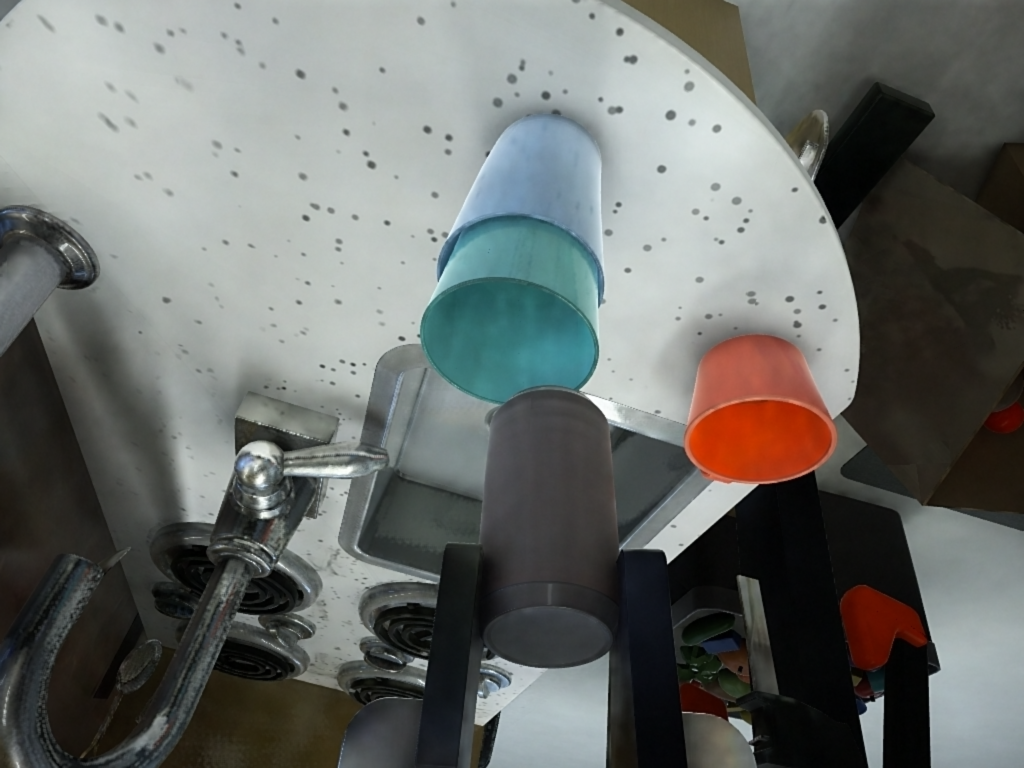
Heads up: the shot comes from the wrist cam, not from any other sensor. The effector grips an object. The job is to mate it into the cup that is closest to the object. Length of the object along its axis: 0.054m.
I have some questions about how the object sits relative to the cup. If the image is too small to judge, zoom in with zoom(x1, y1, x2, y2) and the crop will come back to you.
zoom(260, 140, 840, 720)
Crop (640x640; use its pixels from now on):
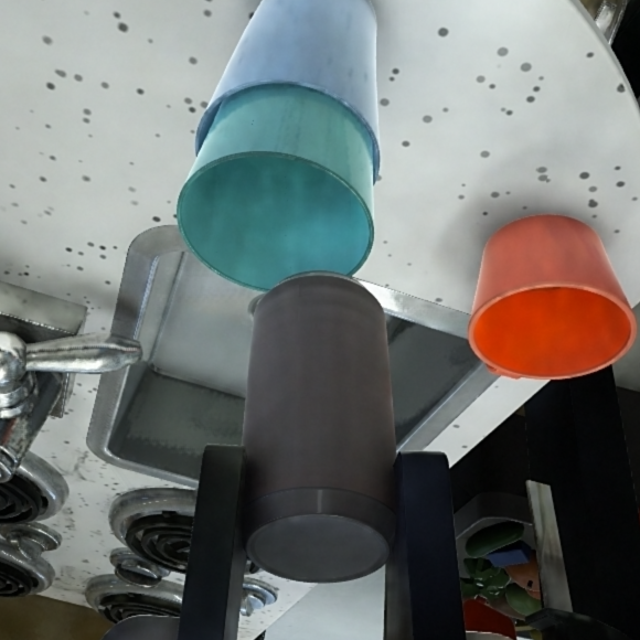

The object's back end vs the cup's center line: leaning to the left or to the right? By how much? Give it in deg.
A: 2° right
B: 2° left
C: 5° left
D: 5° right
D

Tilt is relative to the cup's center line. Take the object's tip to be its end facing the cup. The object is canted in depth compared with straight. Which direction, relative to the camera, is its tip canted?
Away from the camera

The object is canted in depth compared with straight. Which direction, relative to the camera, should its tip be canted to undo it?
Toward the camera

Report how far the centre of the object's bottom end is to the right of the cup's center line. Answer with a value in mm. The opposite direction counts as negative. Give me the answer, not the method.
13.3

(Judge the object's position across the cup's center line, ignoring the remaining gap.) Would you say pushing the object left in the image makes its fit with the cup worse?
No

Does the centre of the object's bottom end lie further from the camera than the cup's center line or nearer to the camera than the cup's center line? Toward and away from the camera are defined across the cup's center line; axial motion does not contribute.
nearer

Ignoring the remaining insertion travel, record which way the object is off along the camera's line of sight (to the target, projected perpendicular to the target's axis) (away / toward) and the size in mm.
Toward, 4.8 mm
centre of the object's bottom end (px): (319, 310)
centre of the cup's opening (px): (273, 229)
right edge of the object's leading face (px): (376, 316)
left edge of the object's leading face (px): (261, 303)
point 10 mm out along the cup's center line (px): (267, 259)
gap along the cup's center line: 25.6 mm
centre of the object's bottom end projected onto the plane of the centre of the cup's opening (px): (331, 225)
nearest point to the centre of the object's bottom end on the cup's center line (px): (255, 312)
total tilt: 8°
